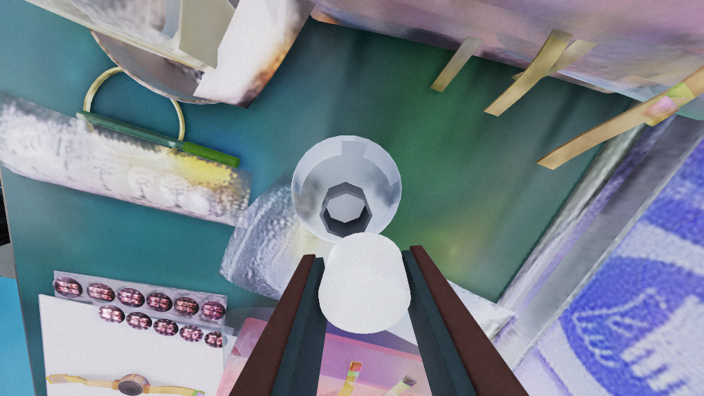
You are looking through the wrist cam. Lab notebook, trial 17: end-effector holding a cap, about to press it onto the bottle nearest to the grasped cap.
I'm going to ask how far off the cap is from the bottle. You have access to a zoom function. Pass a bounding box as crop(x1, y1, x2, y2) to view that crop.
crop(260, 150, 480, 370)
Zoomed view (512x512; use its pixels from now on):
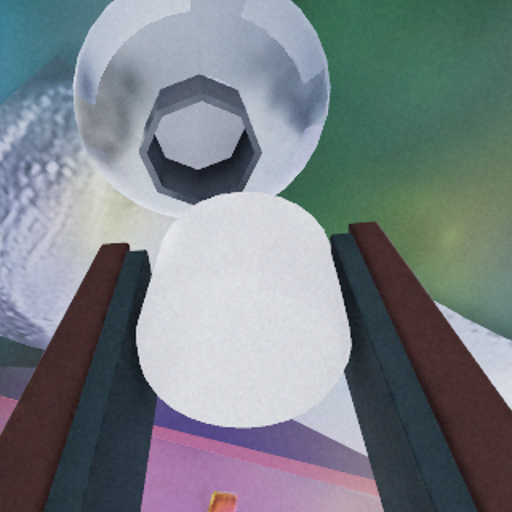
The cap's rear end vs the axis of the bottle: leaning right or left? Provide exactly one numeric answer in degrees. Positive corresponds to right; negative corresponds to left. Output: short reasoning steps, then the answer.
Leading end at (244, 264)
10 mm back along its center line: (247, 313)
If it were straight, that would be at (253, 307)
The difference has a component of 6.5 px left
At about 7.02 px/mm, that's 6.5 / 7.02 = 0.9 mm
Its rear end leans asin(0.9 / 10) = 5° that way, so its leading end points right
=> -5
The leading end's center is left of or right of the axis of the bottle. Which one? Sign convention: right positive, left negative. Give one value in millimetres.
4.5
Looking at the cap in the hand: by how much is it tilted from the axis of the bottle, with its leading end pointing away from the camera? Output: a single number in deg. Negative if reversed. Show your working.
Leading end at (244, 264)
10 mm back along its center line: (247, 313)
If it were straight, that would be at (253, 307)
The difference has a component of 5.1 px farther from the camera
At about 5.71 px/mm, that's 5.1 / 5.71 = 0.9 mm
Its rear end leans asin(0.9 / 10) = 5° that way, so its leading end points closer to the camera
=> -5
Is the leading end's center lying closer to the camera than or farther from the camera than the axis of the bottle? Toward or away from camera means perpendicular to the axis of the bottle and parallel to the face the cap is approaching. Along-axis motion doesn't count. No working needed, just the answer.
Farther
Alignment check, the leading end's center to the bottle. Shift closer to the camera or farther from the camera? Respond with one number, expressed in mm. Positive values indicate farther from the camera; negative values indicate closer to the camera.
-12.6
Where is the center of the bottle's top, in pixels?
(201, 152)
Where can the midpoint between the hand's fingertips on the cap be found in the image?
(243, 298)
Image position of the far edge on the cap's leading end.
(253, 327)
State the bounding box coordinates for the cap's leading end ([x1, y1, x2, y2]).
[158, 191, 331, 326]
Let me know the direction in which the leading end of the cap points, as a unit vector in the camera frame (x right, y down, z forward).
[0.02, -0.41, 0.91]
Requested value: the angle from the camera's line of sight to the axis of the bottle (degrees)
23°
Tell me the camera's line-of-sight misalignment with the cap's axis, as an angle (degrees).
42°
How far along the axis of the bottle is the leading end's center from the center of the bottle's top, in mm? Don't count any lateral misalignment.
18.8 mm
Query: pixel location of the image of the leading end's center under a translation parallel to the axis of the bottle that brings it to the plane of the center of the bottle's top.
(233, 206)
